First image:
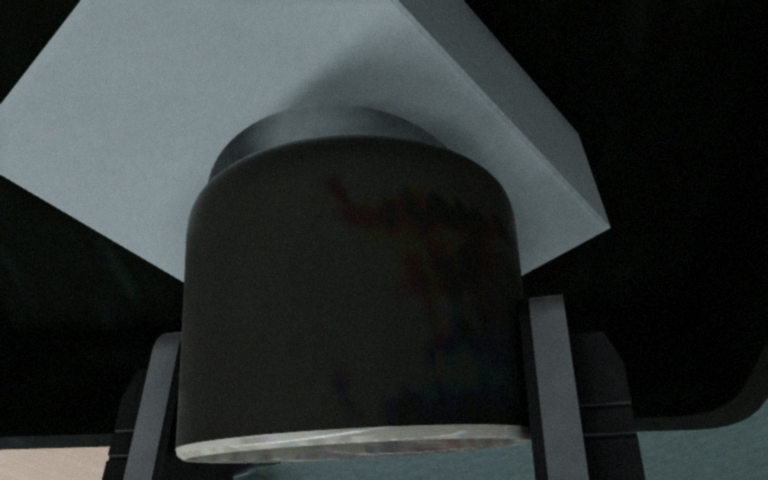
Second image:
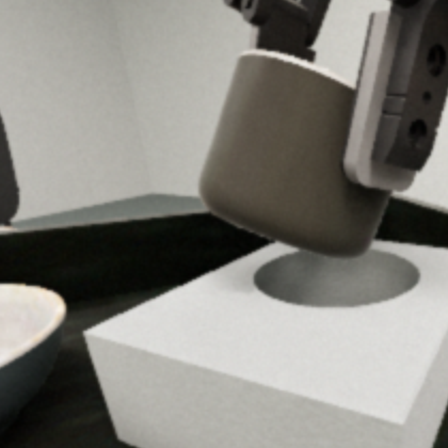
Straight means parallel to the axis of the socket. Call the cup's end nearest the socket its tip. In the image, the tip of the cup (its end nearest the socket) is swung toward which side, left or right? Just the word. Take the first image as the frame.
left
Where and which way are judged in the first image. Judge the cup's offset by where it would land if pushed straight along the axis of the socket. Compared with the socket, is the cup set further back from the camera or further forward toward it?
Further forward
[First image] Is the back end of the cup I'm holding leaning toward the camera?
No.
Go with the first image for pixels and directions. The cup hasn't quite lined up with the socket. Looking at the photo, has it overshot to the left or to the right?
It has overshot to the right.
